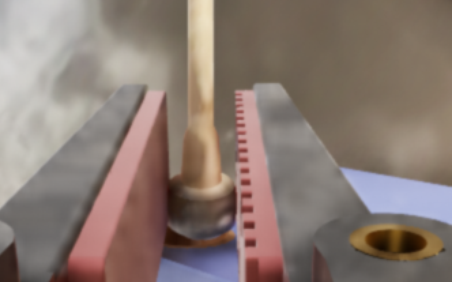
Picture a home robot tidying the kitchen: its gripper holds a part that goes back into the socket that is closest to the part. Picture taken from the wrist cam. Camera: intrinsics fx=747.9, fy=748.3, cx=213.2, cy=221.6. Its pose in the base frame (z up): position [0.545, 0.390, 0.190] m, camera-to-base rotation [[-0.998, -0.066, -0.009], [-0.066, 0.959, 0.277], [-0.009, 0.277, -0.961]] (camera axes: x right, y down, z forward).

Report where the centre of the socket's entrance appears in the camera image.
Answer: (188, 235)
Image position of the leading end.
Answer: (201, 229)
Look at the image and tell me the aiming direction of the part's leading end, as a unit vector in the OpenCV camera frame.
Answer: [-0.01, 0.84, 0.55]
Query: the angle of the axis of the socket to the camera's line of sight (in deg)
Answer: 73
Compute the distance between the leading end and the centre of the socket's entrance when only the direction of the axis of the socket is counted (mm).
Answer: 2
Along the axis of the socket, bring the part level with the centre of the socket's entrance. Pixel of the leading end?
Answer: (201, 242)
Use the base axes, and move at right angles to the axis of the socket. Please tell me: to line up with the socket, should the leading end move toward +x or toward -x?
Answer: +x
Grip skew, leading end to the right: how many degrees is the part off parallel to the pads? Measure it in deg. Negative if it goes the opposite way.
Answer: -1
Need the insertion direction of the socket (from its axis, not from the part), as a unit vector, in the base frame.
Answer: [-0.07, 1.00, 0.00]
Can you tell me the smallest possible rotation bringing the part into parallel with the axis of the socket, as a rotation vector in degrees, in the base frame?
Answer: [17, 1, 1]
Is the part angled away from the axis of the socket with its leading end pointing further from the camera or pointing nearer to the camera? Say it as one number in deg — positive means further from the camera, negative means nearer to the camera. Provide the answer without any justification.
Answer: 17
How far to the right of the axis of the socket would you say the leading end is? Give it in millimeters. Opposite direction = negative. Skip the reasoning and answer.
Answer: 2
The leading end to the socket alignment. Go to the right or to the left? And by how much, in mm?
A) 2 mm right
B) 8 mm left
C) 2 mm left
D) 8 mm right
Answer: C
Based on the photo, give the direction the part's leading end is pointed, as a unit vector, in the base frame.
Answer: [-0.05, 0.95, -0.30]
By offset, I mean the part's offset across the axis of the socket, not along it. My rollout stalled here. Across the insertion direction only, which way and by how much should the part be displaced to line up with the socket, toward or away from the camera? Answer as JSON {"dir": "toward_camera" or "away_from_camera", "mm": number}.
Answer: {"dir": "away_from_camera", "mm": 5}
